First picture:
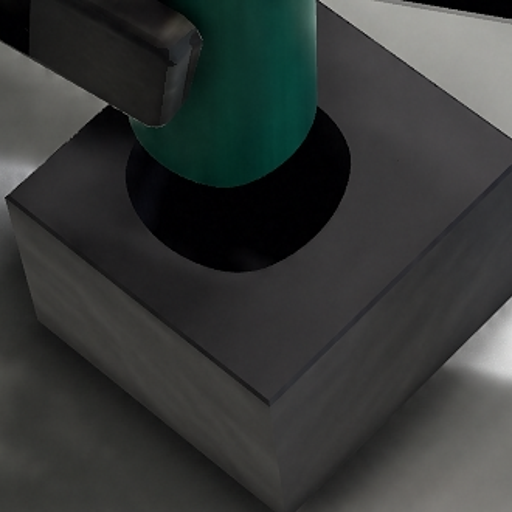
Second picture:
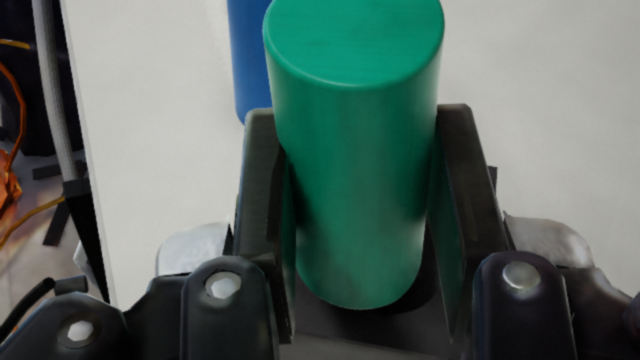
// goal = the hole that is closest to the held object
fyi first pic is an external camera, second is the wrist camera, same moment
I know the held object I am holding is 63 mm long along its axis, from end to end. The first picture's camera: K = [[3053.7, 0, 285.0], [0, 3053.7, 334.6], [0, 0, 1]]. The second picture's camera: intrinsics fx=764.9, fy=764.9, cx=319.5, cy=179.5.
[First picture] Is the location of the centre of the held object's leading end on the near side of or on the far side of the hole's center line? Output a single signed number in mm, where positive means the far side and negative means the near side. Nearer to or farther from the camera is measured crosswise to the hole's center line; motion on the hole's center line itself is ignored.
7.2
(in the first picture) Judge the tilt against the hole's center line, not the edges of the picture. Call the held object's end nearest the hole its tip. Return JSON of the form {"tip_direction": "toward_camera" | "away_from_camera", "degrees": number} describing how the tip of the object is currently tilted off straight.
{"tip_direction": "toward_camera", "degrees": 3}
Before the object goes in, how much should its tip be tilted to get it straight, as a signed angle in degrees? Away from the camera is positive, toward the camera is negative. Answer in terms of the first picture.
+3°
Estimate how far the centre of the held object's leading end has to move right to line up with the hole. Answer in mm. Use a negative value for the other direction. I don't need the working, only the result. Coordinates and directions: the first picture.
1.0
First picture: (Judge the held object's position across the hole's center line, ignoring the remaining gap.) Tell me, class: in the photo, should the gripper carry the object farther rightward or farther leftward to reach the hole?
It should carry it farther rightward.
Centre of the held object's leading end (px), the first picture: (222, 112)
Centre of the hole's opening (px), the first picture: (238, 174)
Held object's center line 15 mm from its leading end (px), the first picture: (219, 48)
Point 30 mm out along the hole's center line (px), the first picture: (221, 57)
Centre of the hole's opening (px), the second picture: (378, 248)
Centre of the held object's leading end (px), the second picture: (359, 253)
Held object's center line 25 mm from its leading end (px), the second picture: (357, 179)
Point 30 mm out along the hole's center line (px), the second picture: (392, 162)
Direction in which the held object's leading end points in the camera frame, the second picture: [0.05, 0.63, 0.78]
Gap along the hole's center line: 6.0 mm
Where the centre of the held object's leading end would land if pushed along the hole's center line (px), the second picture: (357, 268)
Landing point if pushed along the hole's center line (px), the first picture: (226, 135)
